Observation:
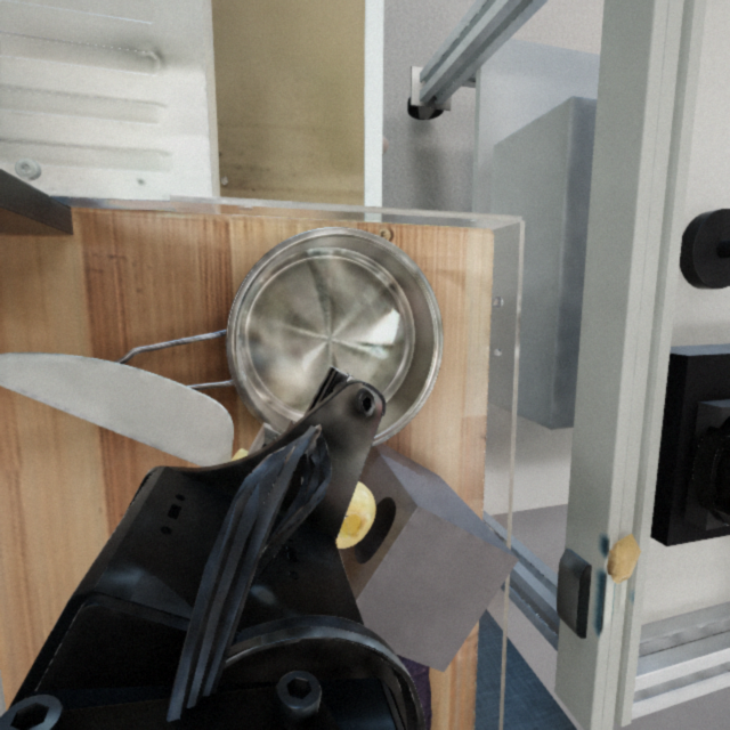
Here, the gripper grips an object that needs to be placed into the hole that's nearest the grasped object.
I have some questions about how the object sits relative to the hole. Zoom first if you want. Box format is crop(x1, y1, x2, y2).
crop(110, 340, 440, 670)
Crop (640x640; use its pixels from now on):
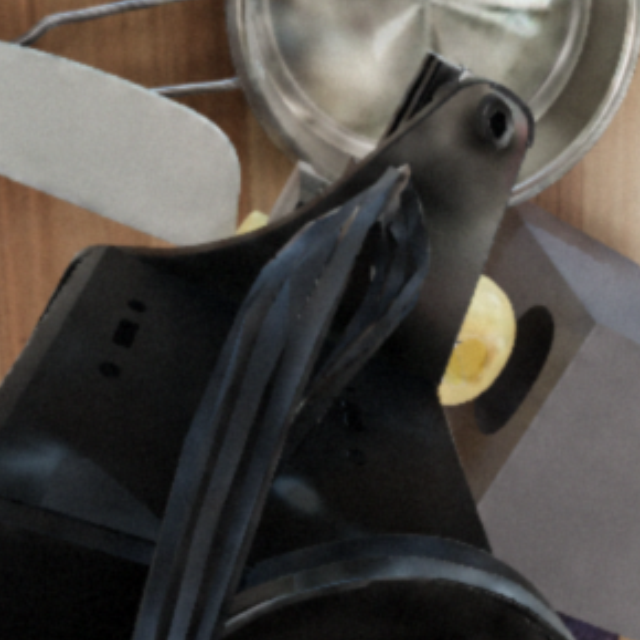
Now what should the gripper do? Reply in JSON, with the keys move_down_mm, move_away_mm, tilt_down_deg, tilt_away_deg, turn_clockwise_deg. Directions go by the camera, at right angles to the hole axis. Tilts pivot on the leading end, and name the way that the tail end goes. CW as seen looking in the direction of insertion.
{"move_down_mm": 0.6, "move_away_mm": 0.4, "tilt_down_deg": -1, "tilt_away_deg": -6, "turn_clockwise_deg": 0}
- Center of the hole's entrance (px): (513, 368)
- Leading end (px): (503, 359)
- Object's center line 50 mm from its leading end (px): (278, 251)
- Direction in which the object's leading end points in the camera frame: [0.85, 0.49, 0.21]
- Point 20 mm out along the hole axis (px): (431, 327)
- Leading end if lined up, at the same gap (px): (501, 362)
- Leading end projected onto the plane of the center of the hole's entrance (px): (515, 365)
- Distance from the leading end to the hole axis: 0.7 mm
